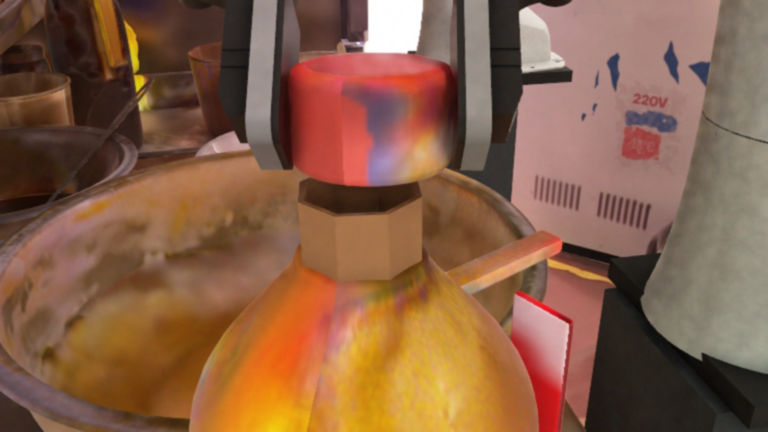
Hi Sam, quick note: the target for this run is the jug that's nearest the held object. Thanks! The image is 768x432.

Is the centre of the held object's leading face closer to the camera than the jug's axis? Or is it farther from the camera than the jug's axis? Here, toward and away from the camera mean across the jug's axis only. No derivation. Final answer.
closer
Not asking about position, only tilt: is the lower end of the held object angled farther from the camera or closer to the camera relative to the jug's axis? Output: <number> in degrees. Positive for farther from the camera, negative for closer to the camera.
-4
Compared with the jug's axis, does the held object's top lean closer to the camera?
no
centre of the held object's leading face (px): [372, 161]
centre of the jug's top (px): [358, 188]
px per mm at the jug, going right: 4.3
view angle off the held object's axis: 72°
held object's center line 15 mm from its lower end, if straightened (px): [371, 97]
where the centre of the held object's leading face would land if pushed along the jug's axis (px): [372, 192]
